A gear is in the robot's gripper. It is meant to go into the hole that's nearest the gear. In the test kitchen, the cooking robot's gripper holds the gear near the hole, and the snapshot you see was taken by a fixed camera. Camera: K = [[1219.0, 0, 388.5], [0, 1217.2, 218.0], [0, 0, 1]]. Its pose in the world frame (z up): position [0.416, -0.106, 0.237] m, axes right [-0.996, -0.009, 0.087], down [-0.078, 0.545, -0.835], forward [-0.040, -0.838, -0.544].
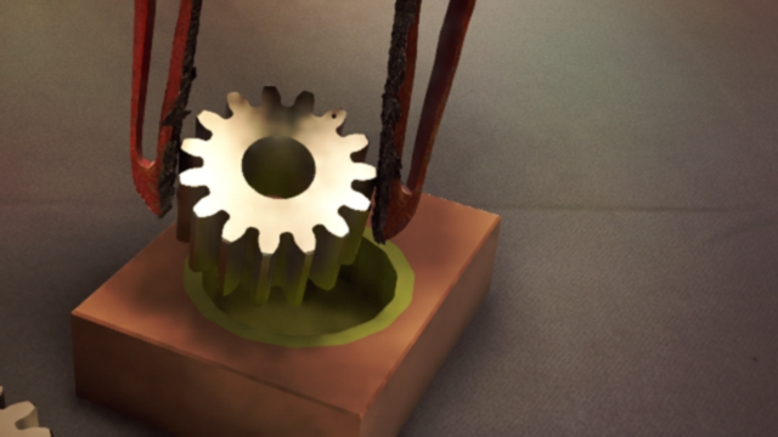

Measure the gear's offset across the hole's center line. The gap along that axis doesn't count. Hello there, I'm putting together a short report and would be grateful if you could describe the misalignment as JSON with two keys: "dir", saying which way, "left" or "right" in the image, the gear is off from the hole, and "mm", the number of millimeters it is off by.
{"dir": "left", "mm": 7.6}
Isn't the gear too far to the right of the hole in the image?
No
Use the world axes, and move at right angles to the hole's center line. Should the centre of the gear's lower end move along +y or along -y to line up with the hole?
+y
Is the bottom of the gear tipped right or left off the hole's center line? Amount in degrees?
left, 4°
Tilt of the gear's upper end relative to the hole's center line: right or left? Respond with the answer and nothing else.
right
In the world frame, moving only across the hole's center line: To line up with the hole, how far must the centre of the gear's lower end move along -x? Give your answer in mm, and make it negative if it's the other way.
7.7
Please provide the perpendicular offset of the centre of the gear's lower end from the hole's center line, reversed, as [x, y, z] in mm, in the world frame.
[-7.7, 1.2, 0.0]
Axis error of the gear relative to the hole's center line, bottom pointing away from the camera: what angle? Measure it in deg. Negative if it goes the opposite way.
27
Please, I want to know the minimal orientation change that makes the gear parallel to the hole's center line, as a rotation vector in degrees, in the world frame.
[27, 6, 0]
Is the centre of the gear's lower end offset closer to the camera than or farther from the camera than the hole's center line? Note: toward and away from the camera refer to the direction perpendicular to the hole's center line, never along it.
farther
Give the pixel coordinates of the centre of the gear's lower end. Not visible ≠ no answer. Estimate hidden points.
(268, 224)
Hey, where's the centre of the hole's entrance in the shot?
(299, 274)
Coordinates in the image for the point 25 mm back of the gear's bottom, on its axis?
(278, 167)
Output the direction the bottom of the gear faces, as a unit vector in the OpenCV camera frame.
[-0.17, 0.48, 0.86]
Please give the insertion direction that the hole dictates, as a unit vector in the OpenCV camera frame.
[-0.09, 0.83, 0.54]
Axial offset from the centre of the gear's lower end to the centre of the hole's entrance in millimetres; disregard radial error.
12.4 mm
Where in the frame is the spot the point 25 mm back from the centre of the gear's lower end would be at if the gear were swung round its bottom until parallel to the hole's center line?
(272, 128)
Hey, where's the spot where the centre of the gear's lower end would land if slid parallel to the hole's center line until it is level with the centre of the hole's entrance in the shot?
(267, 268)
